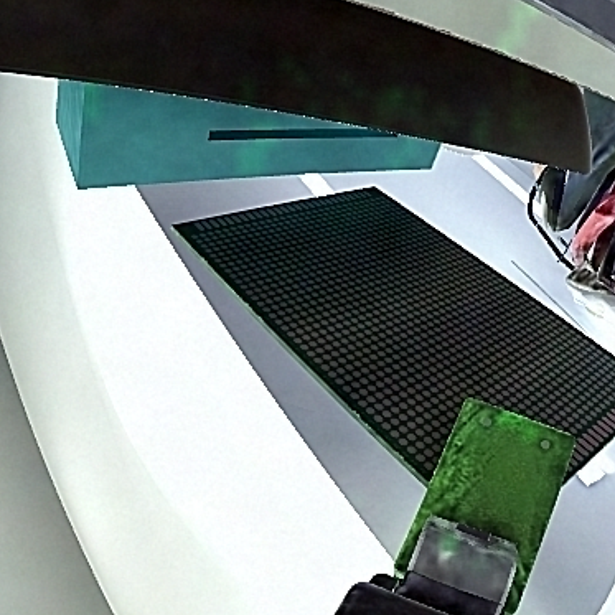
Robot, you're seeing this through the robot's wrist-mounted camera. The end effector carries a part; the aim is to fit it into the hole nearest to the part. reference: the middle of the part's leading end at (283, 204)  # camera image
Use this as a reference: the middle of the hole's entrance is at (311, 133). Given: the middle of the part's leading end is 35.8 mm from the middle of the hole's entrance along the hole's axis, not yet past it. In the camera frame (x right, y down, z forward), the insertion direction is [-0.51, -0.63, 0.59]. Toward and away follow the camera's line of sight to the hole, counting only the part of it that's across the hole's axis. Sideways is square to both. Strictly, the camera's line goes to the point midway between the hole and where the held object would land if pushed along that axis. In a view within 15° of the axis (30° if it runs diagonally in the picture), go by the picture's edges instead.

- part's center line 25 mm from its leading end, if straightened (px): (320, 253)
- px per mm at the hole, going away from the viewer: 2.0
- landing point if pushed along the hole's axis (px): (241, 148)
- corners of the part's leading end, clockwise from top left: (171, 224), (374, 186), (373, 189), (170, 229)
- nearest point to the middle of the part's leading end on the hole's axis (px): (360, 185)
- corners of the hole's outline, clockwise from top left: (209, 131), (399, 129), (396, 137), (207, 140)
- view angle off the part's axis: 48 degrees

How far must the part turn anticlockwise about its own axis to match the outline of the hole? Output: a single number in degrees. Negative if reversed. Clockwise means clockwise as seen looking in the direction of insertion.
0

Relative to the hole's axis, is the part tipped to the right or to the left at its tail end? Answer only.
right
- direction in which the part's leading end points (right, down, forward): [-0.66, -0.52, 0.54]

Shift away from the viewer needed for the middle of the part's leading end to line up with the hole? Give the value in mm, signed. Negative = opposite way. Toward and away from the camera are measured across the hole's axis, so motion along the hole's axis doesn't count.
16.5
